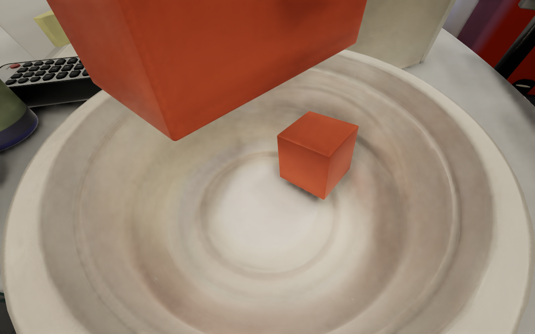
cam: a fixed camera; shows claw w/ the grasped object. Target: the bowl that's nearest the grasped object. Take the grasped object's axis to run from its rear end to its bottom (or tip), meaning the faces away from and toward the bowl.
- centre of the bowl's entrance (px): (265, 124)
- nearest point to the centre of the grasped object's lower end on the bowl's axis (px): (262, 44)
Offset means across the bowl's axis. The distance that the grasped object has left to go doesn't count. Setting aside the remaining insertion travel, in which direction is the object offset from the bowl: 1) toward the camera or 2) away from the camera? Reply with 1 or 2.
1
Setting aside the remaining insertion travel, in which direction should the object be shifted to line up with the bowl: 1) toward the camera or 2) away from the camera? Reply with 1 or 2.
2
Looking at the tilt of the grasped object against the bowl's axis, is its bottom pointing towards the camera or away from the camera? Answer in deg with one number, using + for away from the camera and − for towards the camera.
-4
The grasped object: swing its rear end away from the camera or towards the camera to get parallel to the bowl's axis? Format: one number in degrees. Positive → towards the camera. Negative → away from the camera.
+4
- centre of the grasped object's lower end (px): (247, 60)
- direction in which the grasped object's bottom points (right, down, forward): [0.00, 0.70, 0.71]
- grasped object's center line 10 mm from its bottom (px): (244, 11)
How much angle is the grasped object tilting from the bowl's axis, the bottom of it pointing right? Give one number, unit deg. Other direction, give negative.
-1
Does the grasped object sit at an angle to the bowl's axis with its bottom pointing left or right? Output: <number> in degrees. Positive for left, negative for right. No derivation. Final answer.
+1
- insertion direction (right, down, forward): [0.01, 0.65, 0.76]
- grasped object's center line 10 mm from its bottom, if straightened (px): (243, 12)
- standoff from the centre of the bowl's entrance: 28 mm
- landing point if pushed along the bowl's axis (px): (254, 143)
